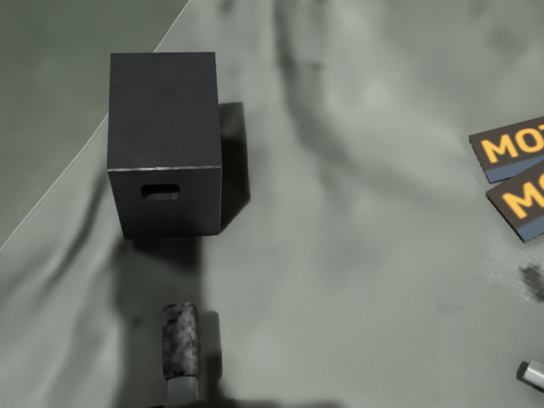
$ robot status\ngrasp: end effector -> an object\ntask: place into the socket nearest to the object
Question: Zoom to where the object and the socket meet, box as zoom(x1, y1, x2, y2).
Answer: zoom(50, 118, 340, 408)
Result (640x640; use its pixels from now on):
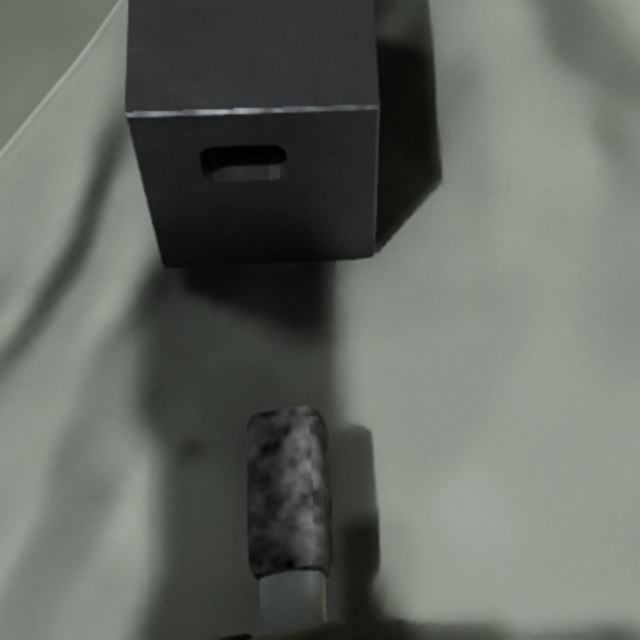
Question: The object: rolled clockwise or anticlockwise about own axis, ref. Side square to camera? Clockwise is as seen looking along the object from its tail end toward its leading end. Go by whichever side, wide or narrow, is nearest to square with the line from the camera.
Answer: Anticlockwise
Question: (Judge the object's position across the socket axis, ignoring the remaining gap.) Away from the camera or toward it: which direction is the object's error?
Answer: Away from the camera.
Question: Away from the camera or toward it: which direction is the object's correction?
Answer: Toward the camera.
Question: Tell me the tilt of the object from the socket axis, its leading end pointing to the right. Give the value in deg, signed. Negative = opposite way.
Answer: 0
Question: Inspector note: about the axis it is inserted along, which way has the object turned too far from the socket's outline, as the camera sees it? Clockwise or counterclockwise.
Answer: counterclockwise
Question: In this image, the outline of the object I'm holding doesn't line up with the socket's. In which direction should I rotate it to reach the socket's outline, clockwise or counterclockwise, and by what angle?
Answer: Clockwise, 14°.
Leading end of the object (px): [287, 413]
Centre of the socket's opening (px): [244, 163]
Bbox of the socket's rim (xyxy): [199, 145, 287, 181]
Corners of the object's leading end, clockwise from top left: [243, 409], [314, 398], [329, 417], [260, 428]
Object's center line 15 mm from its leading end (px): [291, 537]
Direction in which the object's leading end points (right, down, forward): [-0.09, -0.87, 0.49]
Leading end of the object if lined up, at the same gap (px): [246, 395]
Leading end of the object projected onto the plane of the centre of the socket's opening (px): [281, 187]
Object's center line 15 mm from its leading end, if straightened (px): [290, 537]
